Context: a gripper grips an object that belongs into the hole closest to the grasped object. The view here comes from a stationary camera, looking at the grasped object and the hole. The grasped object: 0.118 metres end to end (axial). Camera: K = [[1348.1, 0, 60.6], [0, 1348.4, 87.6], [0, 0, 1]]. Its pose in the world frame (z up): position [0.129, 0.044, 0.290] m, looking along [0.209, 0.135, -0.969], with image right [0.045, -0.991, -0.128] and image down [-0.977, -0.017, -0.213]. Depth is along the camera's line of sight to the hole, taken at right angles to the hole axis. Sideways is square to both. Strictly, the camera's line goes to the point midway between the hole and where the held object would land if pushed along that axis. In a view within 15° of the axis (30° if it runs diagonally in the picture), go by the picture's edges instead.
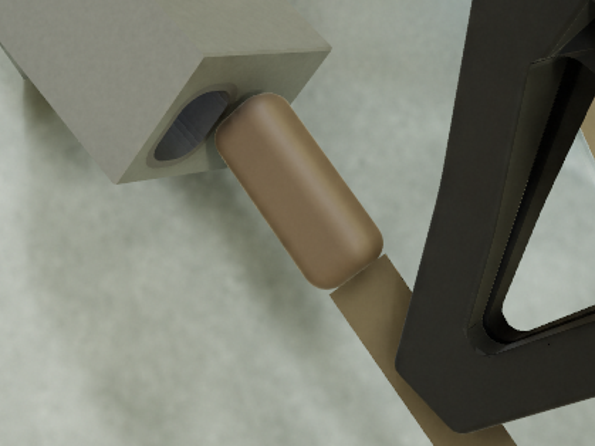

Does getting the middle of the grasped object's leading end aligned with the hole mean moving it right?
No
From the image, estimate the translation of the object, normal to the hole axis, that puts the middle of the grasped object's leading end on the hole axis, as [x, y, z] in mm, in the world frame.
[-4.8, 6.7, 2.3]
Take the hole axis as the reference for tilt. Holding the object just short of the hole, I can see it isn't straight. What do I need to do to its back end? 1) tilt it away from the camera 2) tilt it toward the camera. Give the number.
2
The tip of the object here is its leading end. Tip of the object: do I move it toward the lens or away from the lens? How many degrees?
Away from the lens, 11°
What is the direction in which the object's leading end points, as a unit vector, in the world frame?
[0.82, 0.57, -0.06]
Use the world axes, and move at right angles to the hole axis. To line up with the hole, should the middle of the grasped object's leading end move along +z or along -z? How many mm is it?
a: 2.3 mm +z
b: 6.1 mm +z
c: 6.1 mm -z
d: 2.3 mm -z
a
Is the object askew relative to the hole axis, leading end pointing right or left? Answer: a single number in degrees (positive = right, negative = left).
6
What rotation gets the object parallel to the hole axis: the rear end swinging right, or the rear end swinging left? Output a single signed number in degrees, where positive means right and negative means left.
6
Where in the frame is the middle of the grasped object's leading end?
(239,108)
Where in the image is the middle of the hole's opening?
(191,126)
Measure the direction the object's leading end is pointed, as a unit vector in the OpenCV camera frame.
[-0.52, -0.80, 0.30]
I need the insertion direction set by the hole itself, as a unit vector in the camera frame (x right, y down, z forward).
[-0.55, -0.68, 0.49]
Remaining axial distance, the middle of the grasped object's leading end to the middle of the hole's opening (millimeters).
1.8 mm
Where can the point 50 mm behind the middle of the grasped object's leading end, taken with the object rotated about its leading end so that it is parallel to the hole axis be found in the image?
(446,339)
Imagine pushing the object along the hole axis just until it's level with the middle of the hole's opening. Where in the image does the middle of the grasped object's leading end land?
(233,101)
